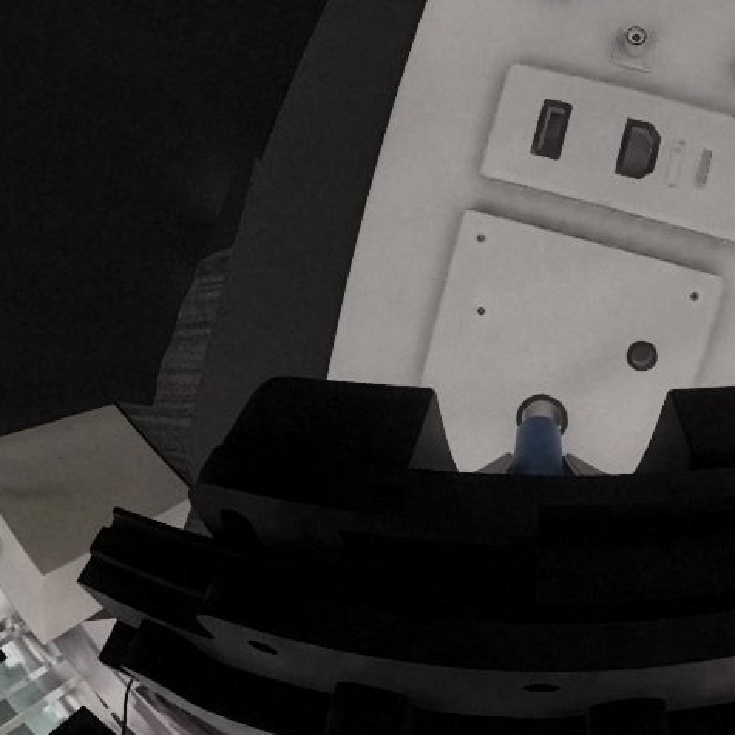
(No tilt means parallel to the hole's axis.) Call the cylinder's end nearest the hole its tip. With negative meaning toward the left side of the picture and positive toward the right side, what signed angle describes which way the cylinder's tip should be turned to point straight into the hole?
+7°
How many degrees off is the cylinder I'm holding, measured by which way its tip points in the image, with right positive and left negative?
-7°
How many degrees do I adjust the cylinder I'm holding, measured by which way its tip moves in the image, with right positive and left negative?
7°
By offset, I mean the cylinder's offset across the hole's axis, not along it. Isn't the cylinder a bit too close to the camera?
Yes
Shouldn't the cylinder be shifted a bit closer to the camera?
No
